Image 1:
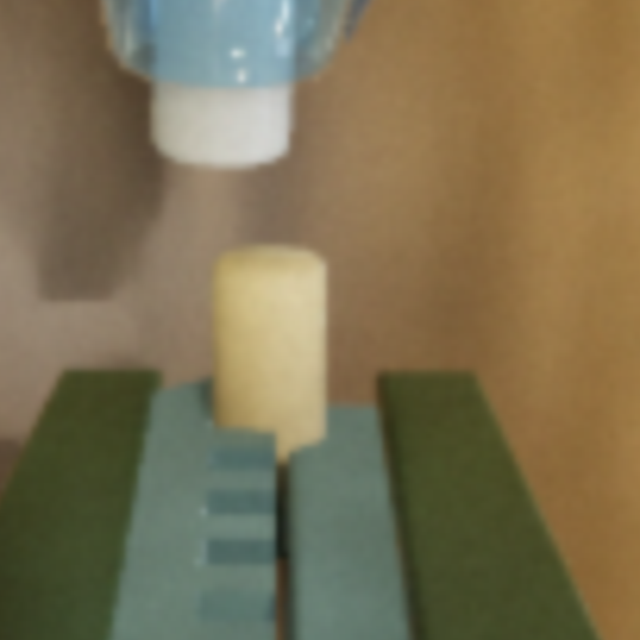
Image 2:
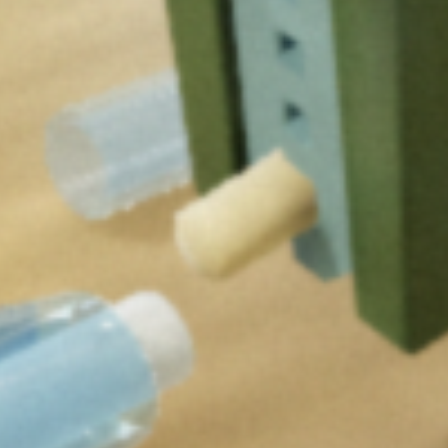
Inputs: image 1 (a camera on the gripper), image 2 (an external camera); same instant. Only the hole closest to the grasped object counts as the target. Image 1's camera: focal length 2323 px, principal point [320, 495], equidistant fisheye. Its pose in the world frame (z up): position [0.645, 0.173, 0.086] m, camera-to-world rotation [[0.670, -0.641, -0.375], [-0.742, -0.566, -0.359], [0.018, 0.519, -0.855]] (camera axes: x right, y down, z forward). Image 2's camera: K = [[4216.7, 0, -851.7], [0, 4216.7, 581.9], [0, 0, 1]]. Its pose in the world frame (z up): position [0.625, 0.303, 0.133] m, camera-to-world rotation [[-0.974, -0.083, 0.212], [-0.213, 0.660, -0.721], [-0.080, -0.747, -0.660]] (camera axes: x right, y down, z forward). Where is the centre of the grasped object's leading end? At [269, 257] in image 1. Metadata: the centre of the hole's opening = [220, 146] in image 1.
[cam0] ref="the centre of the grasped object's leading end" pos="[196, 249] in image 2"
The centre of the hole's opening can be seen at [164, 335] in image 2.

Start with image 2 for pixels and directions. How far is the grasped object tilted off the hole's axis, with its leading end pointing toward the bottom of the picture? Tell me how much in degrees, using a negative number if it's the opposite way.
+5
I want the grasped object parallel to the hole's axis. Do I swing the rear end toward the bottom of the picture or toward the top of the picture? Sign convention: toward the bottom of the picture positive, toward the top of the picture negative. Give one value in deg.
+5
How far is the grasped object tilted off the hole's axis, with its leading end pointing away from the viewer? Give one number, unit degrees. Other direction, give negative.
+4
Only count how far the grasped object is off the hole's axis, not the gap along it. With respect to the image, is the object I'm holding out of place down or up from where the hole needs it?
up
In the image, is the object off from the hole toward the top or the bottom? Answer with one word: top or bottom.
top
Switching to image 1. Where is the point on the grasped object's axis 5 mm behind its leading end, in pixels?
[268, 410]
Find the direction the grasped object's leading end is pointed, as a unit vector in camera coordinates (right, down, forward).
[0.01, -0.94, -0.34]
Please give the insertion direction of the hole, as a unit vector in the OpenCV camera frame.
[0.04, -0.90, -0.43]
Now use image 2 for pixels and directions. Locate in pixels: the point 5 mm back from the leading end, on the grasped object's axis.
[288, 192]
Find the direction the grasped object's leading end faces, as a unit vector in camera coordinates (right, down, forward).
[-0.84, 0.51, -0.18]
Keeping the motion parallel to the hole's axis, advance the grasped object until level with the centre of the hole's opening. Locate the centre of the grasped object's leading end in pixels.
[141, 277]
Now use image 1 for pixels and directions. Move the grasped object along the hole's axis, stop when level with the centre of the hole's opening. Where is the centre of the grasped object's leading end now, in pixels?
[271, 168]
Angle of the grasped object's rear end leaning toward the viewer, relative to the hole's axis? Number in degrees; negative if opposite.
+6
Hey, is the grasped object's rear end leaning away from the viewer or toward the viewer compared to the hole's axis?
Toward
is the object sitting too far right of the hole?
yes
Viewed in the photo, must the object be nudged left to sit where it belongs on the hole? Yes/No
Yes
